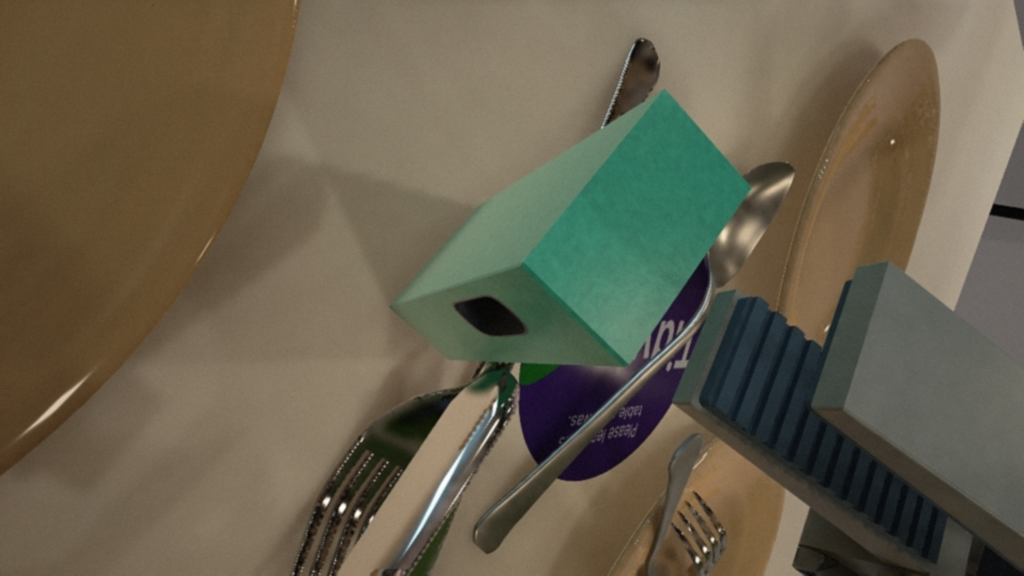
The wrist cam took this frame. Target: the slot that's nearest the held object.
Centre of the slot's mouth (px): (488, 317)
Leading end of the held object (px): (502, 375)
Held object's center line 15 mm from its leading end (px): (455, 447)
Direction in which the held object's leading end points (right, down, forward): [0.52, -0.72, 0.45]
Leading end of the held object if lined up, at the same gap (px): (467, 343)
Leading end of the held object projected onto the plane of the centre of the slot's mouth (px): (522, 350)

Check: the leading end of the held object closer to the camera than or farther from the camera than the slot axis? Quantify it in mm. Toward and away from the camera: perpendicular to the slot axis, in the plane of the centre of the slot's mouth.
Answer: 3 mm farther

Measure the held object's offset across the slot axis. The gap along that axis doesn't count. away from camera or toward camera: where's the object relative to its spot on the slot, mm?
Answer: away from camera, 3 mm

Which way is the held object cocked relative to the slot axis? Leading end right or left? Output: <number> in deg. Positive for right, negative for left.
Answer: -3

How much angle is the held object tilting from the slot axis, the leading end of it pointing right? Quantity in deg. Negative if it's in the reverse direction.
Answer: -3

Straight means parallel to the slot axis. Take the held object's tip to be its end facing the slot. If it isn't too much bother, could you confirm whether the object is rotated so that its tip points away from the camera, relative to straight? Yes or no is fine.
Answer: Yes

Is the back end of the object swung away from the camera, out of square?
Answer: No

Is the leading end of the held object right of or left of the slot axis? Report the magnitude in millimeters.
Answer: 8 mm right

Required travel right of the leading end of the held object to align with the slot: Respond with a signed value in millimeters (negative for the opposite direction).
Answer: -8
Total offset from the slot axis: 9 mm
